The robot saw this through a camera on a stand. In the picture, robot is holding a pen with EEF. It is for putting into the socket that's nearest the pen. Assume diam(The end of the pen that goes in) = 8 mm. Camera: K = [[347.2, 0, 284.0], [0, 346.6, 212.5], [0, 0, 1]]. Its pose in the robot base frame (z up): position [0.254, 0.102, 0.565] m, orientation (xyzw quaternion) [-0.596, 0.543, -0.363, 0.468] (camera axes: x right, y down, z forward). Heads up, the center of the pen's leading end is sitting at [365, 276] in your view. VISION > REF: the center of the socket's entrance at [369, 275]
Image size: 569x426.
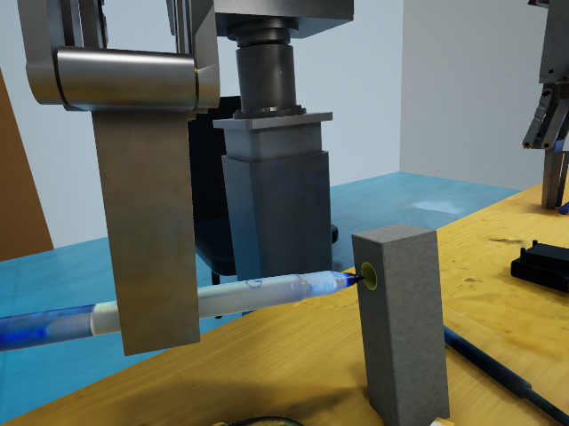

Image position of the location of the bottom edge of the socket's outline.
[372, 288]

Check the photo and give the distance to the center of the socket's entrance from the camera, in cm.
14.4 cm

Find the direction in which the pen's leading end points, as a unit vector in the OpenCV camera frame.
[0.95, -0.08, 0.31]

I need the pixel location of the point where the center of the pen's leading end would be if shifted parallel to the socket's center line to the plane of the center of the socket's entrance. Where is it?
[369, 275]

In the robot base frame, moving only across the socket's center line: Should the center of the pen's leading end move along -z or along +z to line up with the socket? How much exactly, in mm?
0.0 mm

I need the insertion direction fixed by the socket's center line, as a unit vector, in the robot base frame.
[0.48, -0.88, 0.00]

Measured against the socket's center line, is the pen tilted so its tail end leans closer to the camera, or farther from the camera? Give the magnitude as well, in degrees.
2° closer

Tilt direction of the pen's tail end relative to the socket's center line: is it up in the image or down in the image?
Up

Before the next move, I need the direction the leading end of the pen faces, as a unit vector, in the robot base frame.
[0.46, -0.88, -0.09]
